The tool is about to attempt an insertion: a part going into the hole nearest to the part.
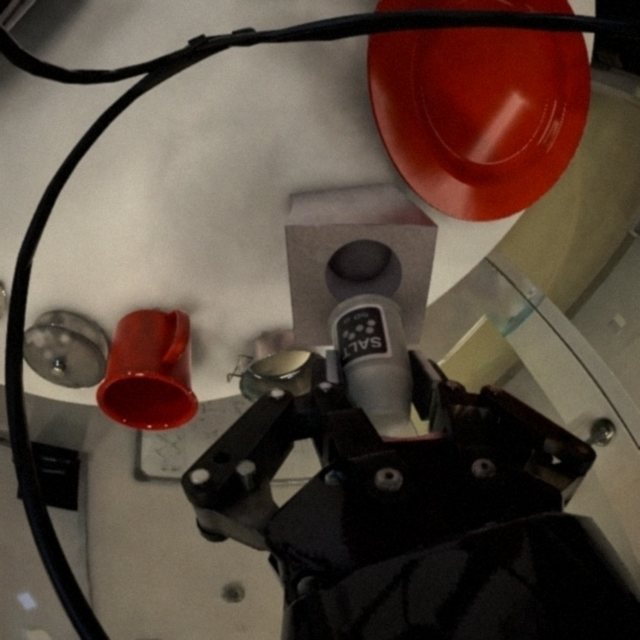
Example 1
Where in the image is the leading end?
(365, 322)
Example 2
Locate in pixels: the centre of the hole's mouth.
(363, 276)
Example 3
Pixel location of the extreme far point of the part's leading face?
(370, 348)
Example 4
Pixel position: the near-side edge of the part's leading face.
(359, 293)
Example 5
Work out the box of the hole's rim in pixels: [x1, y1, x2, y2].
[325, 239, 401, 308]
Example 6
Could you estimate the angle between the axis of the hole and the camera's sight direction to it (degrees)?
27
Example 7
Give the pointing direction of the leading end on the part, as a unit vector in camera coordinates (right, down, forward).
[-0.01, -0.67, 0.74]
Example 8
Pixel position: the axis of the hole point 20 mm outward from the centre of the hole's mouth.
(367, 292)
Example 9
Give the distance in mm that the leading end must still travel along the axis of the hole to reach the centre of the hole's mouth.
16.9 mm
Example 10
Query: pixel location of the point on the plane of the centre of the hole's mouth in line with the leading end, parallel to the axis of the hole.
(363, 307)
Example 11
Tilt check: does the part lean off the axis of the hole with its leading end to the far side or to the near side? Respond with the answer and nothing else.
near side
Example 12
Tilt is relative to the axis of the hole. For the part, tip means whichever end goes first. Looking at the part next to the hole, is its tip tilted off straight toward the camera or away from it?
Its tip is tilted off toward the camera.
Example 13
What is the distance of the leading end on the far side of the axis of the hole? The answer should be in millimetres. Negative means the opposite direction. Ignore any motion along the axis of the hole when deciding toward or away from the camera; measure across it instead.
+22.7
